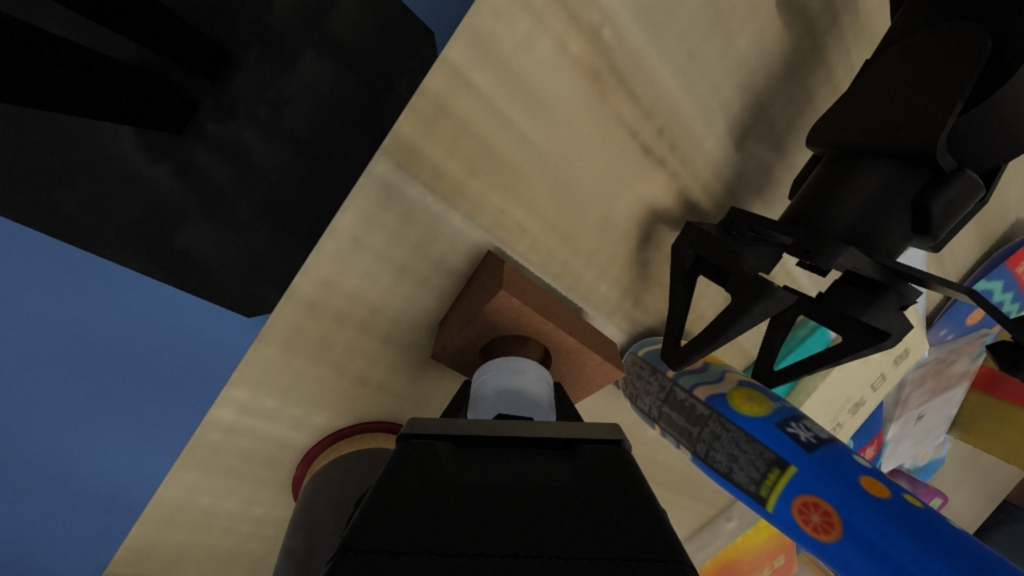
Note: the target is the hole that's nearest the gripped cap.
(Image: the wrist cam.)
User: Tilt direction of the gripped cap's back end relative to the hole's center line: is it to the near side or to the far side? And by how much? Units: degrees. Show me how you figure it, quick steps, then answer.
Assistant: If it were straight, the gripped cap would be seen about 53° from end-on
It's seen about 49° from end-on
Its back end leans 53 - 49 = 4° to the near side, so its leading end points to the far side
Answer: Near side, 4°

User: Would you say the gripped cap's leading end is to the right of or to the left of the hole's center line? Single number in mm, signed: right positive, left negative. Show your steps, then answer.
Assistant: Leading end at (512, 385), hole at (514, 361)
Gap along the axis ≈ 22.7 mm
Pushed straight in, it lands at (513, 351)
Its miss has a component of 1.2 px left
Scale that way ≈ 1.76 px/mm
Offset = 1.2 / 1.76 = 0.7 mm
Answer: -0.7

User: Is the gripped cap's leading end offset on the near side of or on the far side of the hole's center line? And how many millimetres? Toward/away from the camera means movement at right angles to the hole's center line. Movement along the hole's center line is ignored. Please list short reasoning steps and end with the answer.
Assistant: Leading end at (512, 385), hole at (514, 361)
Gap along the axis ≈ 22.7 mm
Pushed straight in, it lands at (513, 351)
Its miss has a component of 9.7 px to the near side
Scale that way ≈ 1.19 px/mm
Offset = 9.7 / 1.19 = 8.2 mm
Answer: Near side, 8.2 mm
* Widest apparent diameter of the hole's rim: 75 px
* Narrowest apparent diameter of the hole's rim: 50 px
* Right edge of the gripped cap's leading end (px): (553, 386)
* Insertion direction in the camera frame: [0.03, -0.60, 0.80]
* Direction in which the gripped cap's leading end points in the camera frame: [0.02, -0.54, 0.84]
